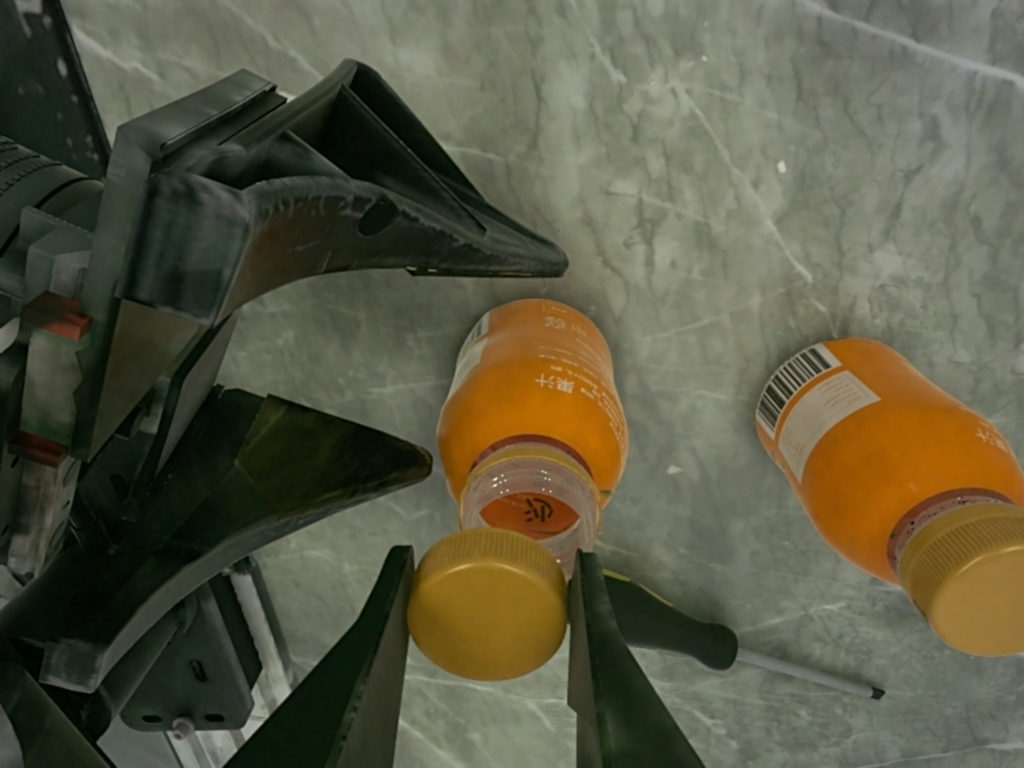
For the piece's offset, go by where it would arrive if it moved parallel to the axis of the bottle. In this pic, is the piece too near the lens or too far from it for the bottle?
Too far

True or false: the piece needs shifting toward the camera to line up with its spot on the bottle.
True

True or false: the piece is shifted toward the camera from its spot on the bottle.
False

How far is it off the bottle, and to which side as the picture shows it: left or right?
9.2 mm to the left

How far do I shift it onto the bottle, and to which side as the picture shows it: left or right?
9.2 mm to the right

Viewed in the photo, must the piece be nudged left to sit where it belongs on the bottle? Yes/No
No
